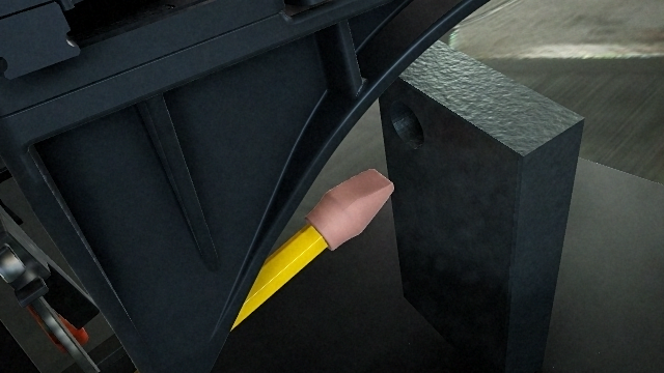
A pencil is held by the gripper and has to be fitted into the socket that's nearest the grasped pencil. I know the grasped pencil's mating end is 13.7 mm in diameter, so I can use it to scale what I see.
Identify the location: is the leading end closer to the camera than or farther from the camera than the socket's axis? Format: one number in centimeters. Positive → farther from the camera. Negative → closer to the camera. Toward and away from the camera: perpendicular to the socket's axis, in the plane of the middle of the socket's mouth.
-0.1
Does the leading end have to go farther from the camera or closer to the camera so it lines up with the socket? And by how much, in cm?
farther, 0.1 cm
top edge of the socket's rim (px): (393,101)
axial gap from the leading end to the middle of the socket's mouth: 1.4 cm
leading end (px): (384,177)
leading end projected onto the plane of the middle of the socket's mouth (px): (424,153)
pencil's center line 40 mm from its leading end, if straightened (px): (252,254)
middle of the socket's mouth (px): (406,125)
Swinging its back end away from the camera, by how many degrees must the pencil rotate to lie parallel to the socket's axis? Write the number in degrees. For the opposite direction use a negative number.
-7
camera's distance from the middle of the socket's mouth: 16.2 cm
